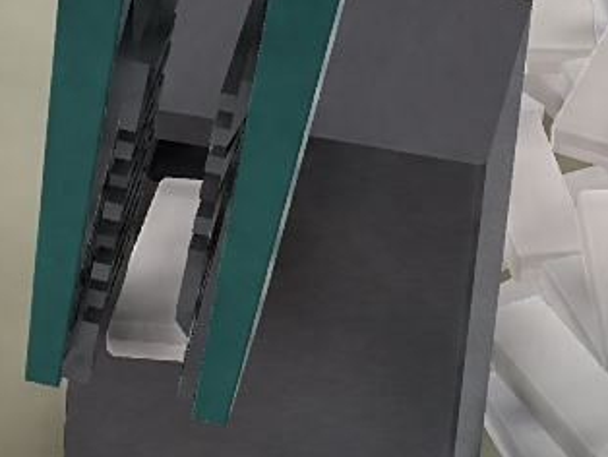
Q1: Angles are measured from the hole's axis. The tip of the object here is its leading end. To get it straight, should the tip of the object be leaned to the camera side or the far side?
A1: Lean it 5° to the camera side.
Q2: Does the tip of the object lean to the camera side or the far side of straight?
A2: It leans to the far side, by 5°.
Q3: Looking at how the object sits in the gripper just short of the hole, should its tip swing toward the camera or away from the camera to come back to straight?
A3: Its tip should swing 5° toward the camera.
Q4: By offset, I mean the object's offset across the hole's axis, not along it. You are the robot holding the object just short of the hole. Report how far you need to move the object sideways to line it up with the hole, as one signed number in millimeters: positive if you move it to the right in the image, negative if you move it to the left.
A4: -2 mm
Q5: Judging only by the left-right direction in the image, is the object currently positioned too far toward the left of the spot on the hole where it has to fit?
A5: No
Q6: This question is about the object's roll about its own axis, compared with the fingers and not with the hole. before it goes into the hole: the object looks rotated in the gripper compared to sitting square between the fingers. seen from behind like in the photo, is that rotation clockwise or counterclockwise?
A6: counterclockwise
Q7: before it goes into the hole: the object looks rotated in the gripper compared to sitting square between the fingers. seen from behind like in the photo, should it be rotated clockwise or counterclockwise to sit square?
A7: clockwise
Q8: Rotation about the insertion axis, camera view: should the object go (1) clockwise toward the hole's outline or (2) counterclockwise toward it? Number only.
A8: 1
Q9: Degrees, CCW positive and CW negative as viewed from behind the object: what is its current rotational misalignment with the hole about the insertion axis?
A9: 7°
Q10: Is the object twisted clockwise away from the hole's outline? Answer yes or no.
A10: No
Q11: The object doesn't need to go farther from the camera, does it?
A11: No, it doesn't.
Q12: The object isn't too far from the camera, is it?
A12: Yes, it is.
